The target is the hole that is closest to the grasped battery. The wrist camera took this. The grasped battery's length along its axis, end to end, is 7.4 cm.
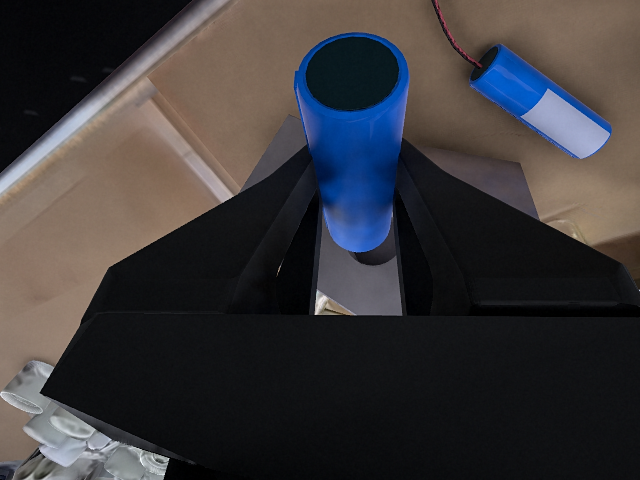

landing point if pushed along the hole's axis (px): (375, 246)
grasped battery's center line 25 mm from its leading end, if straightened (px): (339, 201)
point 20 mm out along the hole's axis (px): (363, 222)

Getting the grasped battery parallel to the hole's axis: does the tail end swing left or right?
left

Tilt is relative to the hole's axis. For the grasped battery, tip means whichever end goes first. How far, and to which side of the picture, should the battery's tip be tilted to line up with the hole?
12.0° to the right
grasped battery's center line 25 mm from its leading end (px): (356, 192)
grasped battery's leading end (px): (358, 224)
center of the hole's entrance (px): (372, 236)

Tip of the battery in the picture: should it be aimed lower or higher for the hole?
higher

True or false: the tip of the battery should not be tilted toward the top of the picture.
False
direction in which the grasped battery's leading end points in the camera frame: [0.11, 0.36, 0.93]

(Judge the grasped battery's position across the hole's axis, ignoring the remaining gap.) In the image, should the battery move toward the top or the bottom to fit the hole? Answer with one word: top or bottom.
top

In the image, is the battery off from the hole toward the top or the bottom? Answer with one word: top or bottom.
bottom
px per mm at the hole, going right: 2.3
